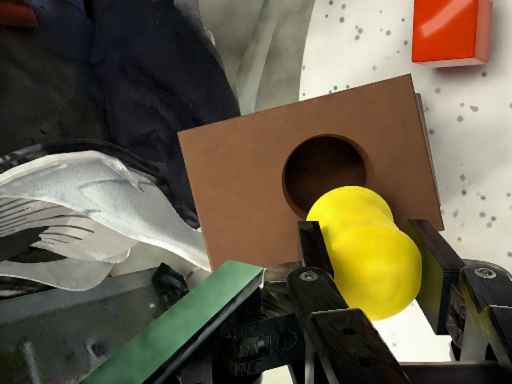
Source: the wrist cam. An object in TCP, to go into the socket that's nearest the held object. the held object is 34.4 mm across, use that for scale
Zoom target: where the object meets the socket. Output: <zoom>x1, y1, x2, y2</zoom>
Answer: <zoom>212, 40, 512, 340</zoom>
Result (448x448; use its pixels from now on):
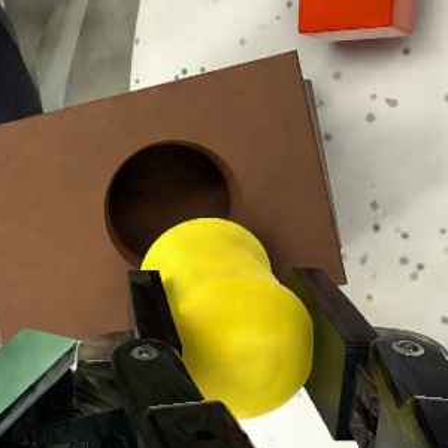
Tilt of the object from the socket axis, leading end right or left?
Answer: left
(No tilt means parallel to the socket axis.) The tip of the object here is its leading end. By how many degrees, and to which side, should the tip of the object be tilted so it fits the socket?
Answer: 5° to the right
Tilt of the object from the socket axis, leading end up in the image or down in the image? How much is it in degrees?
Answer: up, 12°
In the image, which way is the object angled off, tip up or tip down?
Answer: Tip up
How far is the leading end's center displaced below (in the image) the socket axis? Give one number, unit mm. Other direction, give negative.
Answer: 18.1
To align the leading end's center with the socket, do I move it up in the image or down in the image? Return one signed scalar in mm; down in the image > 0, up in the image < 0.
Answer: -18.1
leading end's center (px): (204, 280)
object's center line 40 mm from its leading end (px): (237, 349)
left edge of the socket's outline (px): (103, 209)
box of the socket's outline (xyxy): [103, 140, 244, 279]
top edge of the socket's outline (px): (174, 140)
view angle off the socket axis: 4°
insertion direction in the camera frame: [0.10, -0.08, 0.99]
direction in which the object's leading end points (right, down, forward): [0.01, -0.29, 0.96]
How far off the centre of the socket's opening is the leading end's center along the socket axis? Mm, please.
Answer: Unclear when looking along the axis: probably 0 to 13 mm. A look from the side would help.
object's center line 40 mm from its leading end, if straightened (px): (221, 310)
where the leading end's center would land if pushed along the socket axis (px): (202, 277)
